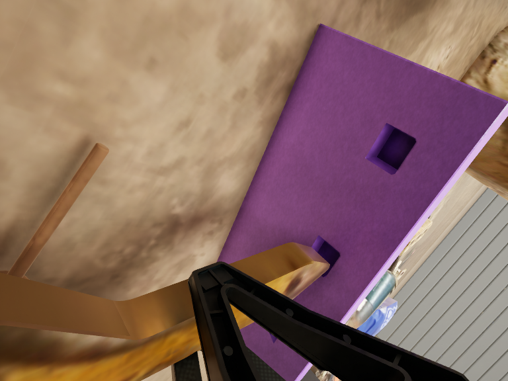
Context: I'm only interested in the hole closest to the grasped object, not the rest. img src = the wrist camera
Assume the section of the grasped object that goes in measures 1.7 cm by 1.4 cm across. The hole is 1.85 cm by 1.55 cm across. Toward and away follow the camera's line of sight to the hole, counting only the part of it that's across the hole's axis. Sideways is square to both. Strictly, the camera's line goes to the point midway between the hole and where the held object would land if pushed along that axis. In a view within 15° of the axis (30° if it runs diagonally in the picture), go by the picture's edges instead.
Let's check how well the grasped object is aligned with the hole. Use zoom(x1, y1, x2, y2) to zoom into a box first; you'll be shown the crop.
zoom(260, 190, 400, 330)
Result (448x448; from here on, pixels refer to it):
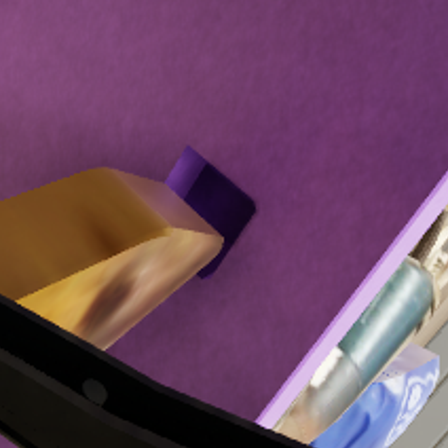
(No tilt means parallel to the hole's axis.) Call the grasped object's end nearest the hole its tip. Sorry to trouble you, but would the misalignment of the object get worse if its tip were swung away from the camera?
No
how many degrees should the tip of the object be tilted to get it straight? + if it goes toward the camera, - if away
-5°
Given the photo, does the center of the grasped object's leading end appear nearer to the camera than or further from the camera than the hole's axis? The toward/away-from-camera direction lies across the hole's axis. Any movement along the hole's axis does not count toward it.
nearer
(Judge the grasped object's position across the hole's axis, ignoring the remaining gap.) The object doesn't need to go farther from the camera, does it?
Yes, it does.
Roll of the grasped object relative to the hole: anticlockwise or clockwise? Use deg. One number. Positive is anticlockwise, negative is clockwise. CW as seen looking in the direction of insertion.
1
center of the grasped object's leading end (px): [195, 216]
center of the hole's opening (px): [197, 214]
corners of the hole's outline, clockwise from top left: [187, 144], [259, 205], [206, 284], [140, 222]
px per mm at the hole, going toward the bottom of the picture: 6.1
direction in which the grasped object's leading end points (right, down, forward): [0.73, -0.13, 0.67]
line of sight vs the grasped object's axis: 40°
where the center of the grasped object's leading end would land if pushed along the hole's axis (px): [209, 209]
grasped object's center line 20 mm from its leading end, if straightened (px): [127, 252]
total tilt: 5°
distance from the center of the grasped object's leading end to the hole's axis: 2.6 mm
